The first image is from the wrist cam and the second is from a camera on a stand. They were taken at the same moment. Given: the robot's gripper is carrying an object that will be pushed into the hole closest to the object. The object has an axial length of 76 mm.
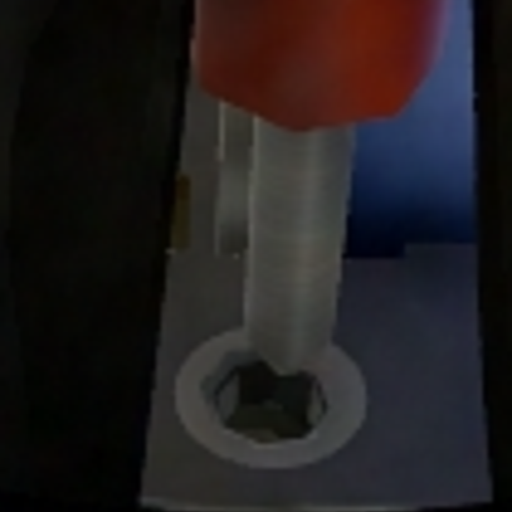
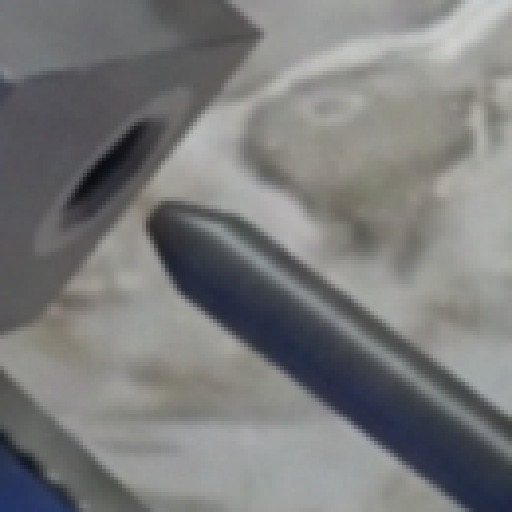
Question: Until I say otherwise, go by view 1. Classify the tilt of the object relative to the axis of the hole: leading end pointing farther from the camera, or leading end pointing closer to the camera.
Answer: farther

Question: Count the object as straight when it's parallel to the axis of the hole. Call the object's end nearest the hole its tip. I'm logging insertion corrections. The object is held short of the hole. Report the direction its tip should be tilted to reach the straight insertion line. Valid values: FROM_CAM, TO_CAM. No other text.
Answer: TO_CAM

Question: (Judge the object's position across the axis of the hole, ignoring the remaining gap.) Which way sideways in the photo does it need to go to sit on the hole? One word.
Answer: left

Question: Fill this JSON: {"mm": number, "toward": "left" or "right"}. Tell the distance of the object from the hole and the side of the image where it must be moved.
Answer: {"mm": 1.0, "toward": "left"}

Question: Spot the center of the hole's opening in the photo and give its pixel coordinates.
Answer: [270, 394]

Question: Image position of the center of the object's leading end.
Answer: [286, 362]

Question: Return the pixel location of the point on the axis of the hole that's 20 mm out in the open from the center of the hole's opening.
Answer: [282, 231]

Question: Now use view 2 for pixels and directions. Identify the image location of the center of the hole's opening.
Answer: [112, 170]

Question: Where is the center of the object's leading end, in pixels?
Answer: [154, 213]

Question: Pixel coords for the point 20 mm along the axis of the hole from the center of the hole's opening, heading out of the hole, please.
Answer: [316, 359]

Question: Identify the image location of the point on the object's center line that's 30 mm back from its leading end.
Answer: [492, 467]

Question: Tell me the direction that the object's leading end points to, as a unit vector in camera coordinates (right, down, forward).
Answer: [-0.79, -0.57, 0.23]

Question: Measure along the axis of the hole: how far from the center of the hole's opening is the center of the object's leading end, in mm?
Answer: 4.6 mm

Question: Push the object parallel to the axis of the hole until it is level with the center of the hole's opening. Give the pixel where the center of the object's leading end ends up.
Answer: [108, 170]

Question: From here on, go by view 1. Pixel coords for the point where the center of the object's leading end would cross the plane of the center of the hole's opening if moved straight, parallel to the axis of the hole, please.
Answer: [283, 395]

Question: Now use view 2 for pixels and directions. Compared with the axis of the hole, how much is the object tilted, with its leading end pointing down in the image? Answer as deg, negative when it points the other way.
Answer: 6

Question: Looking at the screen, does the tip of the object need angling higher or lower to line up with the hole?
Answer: Higher
